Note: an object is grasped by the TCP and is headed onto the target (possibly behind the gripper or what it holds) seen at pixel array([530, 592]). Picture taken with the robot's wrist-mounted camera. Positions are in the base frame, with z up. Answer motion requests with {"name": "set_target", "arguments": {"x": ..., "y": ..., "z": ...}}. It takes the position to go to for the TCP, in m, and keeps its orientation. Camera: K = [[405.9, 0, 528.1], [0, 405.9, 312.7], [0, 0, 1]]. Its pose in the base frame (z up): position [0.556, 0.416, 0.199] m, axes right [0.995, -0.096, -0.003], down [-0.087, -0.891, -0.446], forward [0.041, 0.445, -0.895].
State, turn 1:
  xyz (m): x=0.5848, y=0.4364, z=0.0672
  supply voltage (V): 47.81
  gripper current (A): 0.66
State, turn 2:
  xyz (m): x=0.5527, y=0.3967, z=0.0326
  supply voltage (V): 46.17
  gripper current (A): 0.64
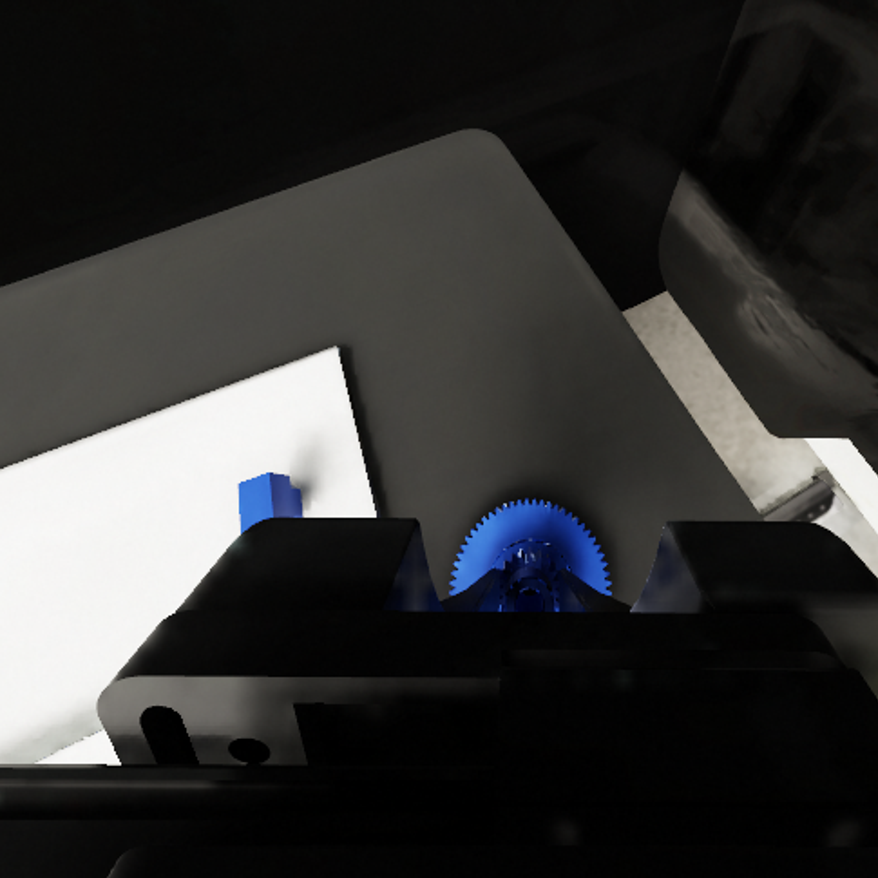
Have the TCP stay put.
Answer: {"name": "set_target", "arguments": {"x": 0.5527, "y": 0.3967, "z": 0.0326}}
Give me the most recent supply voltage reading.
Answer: 46.17 V
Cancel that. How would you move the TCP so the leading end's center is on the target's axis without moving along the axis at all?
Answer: {"name": "set_target", "arguments": {"x": 0.5529, "y": 0.3930, "z": 0.0326}}
